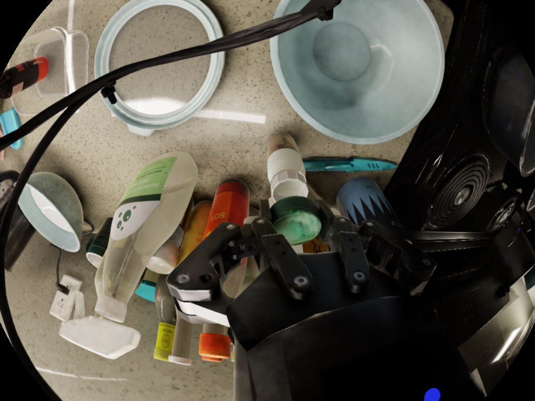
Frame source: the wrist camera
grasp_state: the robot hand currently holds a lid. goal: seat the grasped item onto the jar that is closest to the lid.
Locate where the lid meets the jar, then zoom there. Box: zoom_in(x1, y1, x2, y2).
zoom_in(240, 140, 340, 240)
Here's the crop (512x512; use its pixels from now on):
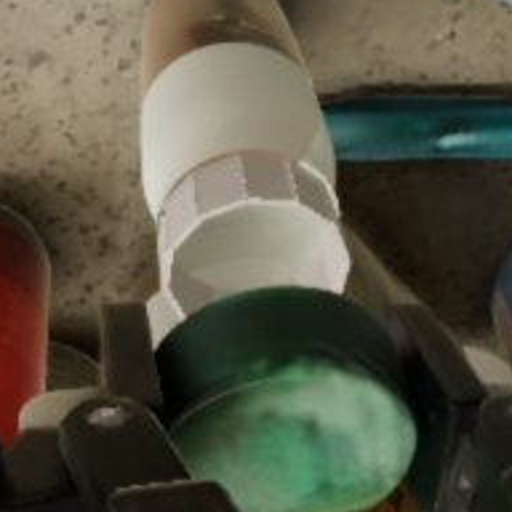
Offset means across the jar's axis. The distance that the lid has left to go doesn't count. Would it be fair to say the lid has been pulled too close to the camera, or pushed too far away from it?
pulled
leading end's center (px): [270, 381]
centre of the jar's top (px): [255, 274]
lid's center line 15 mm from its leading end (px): [283, 453]
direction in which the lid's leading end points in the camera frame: [-0.04, -0.68, 0.73]
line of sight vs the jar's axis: 41°
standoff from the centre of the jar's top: 34.2 mm
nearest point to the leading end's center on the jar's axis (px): [278, 408]
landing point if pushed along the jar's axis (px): [248, 247]
